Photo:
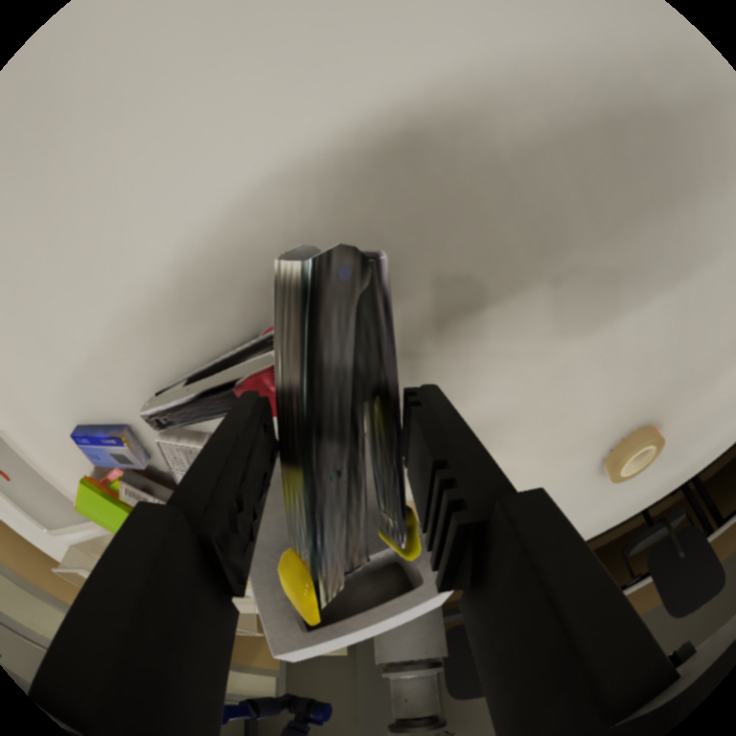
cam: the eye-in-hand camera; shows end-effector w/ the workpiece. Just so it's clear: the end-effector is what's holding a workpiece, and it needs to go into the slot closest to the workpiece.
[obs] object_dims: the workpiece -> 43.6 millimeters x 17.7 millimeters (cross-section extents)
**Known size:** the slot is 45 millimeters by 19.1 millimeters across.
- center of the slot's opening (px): (355, 588)
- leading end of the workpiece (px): (353, 573)
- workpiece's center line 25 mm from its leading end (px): (349, 526)
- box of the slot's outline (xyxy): [283, 542, 427, 633]
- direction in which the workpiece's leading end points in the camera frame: [0.02, 0.92, 0.39]
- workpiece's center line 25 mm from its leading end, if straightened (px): (349, 544)
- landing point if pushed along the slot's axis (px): (354, 581)

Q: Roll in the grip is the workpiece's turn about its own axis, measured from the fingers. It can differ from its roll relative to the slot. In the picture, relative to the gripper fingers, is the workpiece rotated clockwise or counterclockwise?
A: It's rotated counterclockwise.

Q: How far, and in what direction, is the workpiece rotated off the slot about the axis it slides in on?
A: 14.2 degrees counterclockwise

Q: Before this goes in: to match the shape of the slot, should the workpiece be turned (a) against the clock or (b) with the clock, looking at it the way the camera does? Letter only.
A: b

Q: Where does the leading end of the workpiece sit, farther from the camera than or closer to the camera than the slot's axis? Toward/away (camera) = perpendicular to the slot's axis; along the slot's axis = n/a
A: farther

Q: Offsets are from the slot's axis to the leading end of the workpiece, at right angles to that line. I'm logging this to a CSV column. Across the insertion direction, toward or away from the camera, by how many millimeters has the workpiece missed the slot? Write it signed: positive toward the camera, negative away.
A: -2

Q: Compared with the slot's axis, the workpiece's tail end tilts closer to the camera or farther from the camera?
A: farther

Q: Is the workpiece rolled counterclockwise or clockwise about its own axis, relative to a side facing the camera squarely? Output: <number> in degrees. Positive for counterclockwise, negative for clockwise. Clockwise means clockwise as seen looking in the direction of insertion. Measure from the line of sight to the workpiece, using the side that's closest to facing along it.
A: 31.6
